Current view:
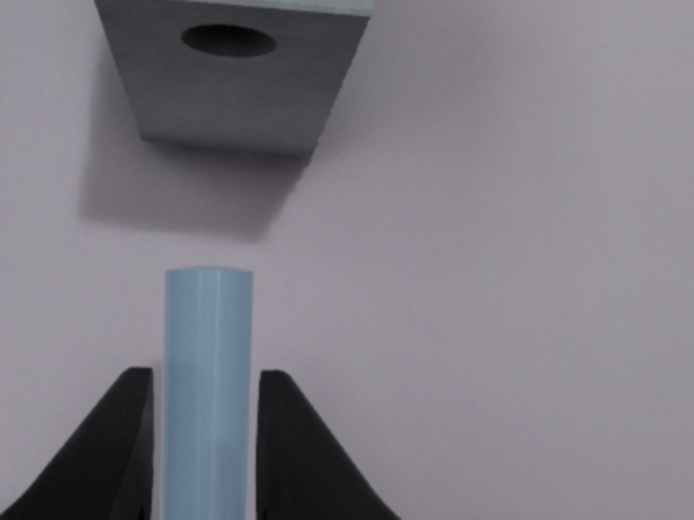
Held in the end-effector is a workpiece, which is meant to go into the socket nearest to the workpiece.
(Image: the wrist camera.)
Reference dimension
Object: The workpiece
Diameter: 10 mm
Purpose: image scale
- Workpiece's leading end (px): (209, 265)
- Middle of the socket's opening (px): (228, 41)
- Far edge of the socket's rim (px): (227, 56)
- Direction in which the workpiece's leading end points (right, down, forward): [0.02, -0.99, 0.14]
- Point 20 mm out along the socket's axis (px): (212, 221)
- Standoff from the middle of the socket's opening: 23.9 mm
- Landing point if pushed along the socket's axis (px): (228, 60)
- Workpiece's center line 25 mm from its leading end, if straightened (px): (187, 504)
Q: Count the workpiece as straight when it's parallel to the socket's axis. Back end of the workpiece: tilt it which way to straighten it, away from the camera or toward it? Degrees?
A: Toward the camera, 5.7°
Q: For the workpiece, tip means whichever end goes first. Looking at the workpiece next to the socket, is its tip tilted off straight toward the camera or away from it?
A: Its tip is tilted off toward the camera.
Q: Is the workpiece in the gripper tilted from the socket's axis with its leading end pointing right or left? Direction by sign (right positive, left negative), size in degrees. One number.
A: -4.1
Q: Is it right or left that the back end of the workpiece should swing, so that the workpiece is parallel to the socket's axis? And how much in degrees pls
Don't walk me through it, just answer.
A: Left, 4.1°
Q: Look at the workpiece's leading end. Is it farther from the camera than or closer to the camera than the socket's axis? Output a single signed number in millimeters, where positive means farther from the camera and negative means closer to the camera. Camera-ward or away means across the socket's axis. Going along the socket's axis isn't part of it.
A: 6.7
